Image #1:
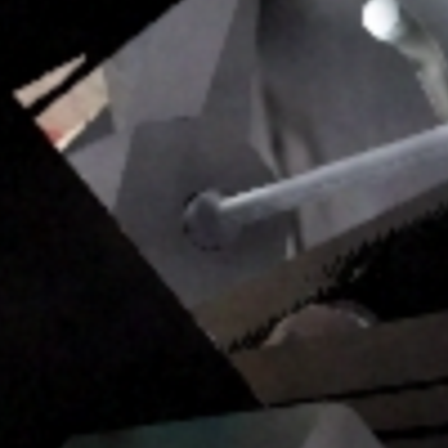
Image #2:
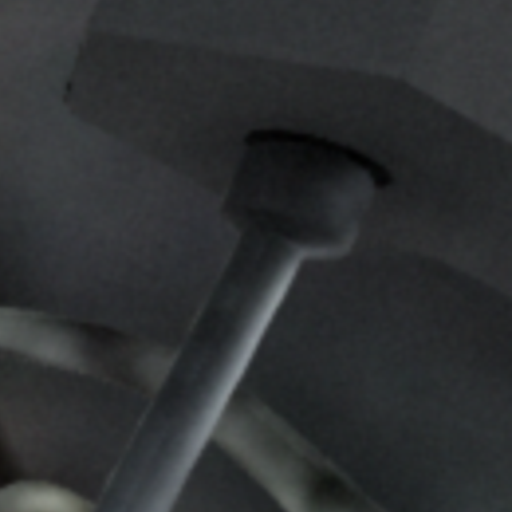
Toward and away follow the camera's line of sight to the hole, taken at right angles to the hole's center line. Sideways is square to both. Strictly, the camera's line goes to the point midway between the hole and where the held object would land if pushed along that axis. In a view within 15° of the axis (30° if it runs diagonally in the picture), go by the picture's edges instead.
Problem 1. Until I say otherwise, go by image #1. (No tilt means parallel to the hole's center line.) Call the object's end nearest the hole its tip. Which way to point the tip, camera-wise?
Toward the camera.
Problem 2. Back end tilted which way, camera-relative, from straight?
Toward the camera.
